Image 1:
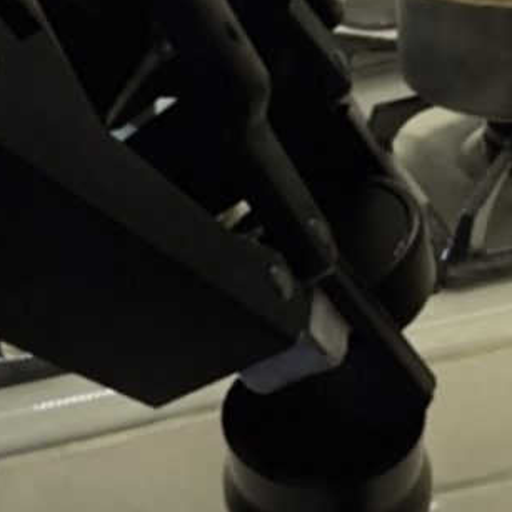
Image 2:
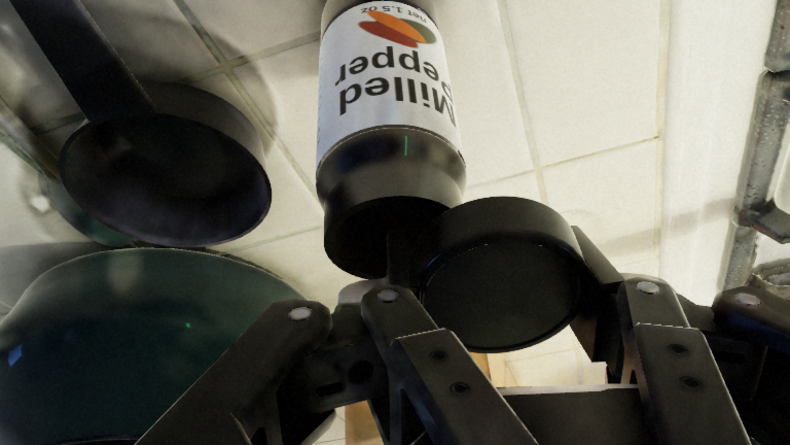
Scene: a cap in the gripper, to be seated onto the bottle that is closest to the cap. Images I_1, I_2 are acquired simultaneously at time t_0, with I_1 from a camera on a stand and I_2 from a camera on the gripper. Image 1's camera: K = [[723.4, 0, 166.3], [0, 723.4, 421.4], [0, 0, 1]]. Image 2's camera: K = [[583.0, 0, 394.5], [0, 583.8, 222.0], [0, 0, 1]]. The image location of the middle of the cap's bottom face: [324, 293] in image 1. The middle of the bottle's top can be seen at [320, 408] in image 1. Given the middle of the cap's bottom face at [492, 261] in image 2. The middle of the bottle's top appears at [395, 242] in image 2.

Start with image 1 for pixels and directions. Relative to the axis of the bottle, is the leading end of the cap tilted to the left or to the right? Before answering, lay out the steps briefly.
Leading end at [324, 293]
10 mm back along its center line: [312, 256]
If it were straight, that would be at [322, 254]
The difference has a component of 10.7 px to the left
At about 5.1 px/mm, that's 10.7 / 5.1 = 2.1 mm
Its rear end leans asin(2.1 / 10) = 12° that way, so its leading end points to the right
So: right
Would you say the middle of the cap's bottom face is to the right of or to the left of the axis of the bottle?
right
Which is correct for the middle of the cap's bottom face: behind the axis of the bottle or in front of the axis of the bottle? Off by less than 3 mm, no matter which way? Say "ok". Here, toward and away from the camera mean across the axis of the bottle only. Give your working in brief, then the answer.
Image 1: leading end at [324, 293], bottle at [320, 408]
Image 2: leading end at [492, 261], bottle at [395, 242]
Let g be the gap along the axis, d the offset away from image 1's camera, and s the offset to the right in image 1
s ≈ 1.9 mm
In image 1 it looks 24.0 mm out along the axis: 0.67 g + 0.74 d - 0.01 s = 24.0
In image 2 it looks 25.2 mm across the axis (right is positive): 1.0 d + 0.06 s = 25.2
Solving: g = 8.1 mm, d = 25.1 mm
So: behind
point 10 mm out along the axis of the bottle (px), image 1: [318, 372]
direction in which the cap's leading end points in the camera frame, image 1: [0.39, 0.63, 0.67]
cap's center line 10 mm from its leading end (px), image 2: [498, 288]
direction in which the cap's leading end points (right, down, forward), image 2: [-0.03, -0.64, 0.77]
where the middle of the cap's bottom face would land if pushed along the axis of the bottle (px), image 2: [487, 236]
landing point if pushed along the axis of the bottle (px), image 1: [325, 323]
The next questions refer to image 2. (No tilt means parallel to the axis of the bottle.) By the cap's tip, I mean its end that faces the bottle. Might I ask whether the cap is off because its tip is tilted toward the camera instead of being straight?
No
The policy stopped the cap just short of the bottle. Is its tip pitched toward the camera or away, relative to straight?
Its tip is pitched away from the camera.
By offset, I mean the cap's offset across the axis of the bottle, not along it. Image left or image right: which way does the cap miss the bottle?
Image right
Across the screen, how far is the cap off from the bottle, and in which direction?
25.0 mm to the right
